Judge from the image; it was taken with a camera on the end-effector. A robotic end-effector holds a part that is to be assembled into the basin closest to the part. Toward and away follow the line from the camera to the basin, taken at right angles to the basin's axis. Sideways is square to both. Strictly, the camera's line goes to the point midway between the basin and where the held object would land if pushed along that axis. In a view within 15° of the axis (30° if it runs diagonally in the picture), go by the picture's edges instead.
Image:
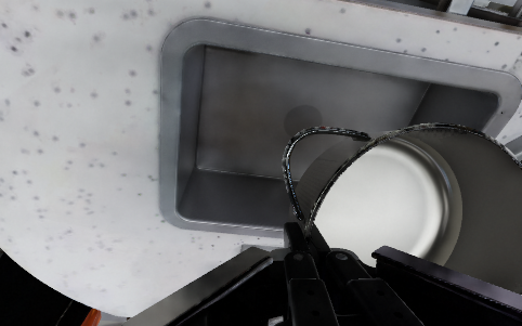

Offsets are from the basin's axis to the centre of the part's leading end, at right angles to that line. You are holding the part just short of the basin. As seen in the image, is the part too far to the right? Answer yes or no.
Yes
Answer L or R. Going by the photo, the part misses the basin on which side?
R
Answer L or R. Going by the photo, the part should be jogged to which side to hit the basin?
L
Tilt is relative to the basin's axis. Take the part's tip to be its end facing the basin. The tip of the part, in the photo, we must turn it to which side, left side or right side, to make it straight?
right
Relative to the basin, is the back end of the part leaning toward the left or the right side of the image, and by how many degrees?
Toward the right side, 17 degrees
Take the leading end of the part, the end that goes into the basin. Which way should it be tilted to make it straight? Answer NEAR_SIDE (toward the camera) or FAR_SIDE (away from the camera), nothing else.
NEAR_SIDE
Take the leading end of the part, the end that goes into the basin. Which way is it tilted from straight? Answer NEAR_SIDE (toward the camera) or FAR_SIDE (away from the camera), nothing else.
FAR_SIDE
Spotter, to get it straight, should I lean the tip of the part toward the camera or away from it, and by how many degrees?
Toward the camera, 24°
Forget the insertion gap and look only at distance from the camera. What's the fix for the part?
Move it toward the camera.
